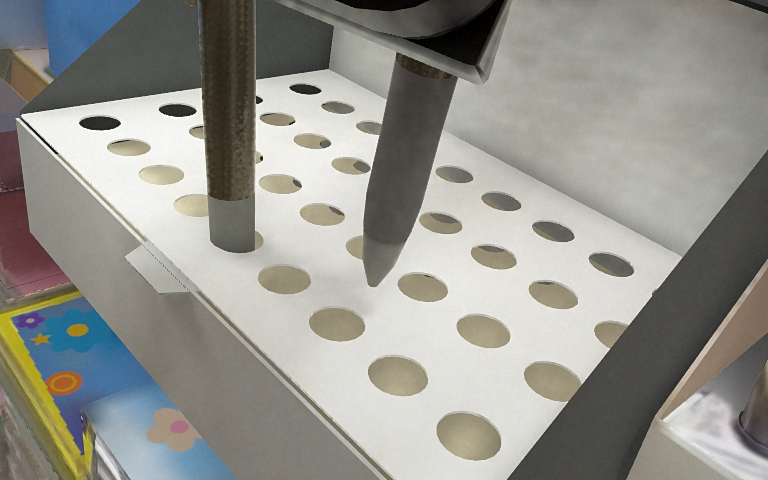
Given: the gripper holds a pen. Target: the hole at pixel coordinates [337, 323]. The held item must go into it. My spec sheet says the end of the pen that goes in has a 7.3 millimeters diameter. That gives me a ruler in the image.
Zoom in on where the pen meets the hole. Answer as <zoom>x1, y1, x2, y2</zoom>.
<zoom>190, 110, 460, 380</zoom>
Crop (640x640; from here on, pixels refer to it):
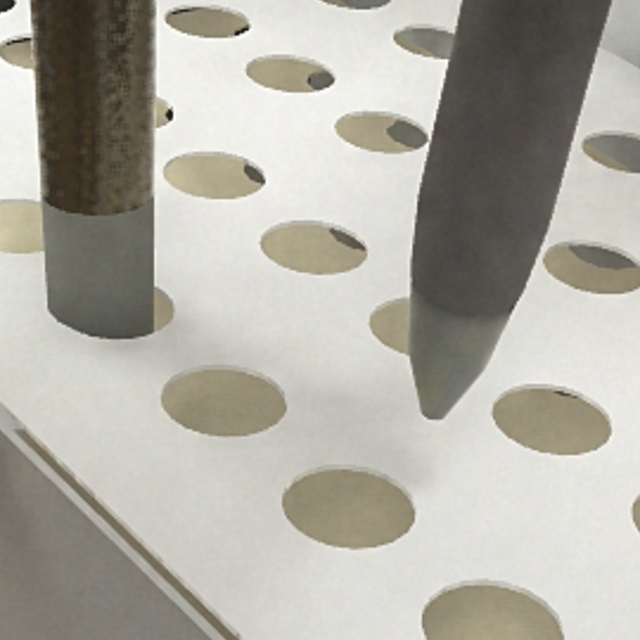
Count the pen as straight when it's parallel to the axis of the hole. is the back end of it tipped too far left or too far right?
right
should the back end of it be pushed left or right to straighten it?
left
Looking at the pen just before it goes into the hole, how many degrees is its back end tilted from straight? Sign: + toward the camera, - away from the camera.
+7.1°
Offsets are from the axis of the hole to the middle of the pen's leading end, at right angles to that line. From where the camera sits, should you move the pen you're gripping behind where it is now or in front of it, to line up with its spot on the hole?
In front
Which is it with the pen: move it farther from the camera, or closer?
Move it closer to the camera, 3.6 mm.
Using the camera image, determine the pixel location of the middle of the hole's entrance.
[349, 505]
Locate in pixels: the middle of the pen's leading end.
[433, 411]
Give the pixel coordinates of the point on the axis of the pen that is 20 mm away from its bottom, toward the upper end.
[479, 229]
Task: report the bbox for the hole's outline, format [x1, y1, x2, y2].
[281, 465, 415, 548]
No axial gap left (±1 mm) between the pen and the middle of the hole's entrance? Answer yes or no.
no
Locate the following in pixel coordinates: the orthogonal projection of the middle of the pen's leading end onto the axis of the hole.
[360, 424]
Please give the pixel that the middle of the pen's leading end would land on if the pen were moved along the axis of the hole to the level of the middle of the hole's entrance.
[420, 491]
